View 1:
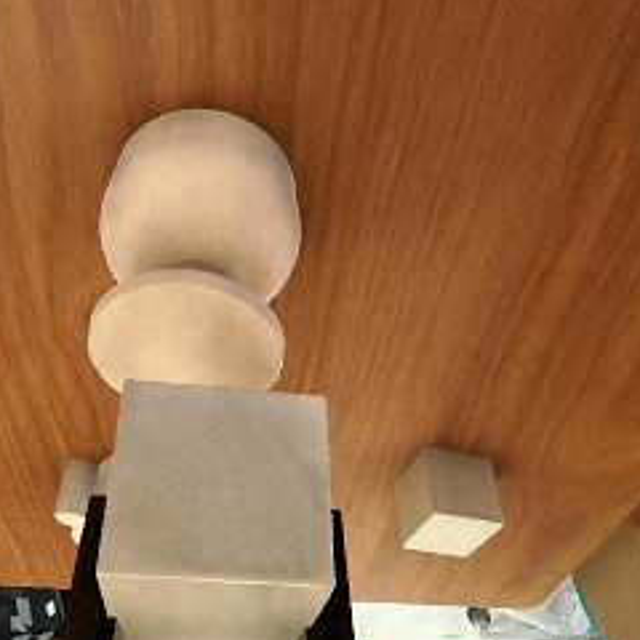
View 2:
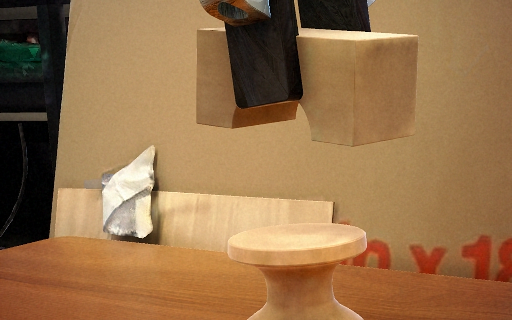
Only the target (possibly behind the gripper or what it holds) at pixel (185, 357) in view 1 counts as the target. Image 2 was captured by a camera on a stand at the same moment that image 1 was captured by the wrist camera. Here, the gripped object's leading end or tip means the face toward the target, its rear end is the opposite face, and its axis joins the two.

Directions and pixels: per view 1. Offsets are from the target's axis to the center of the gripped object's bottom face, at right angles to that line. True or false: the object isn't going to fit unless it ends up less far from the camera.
False

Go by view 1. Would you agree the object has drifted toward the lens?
Yes

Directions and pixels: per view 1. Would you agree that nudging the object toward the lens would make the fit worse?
Yes

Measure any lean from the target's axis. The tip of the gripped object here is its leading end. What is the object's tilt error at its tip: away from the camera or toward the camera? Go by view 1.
The tip is off by 5° toward the camera.

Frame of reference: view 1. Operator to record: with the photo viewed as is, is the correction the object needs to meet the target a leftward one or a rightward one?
Leftward

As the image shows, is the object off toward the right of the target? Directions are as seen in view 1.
Yes
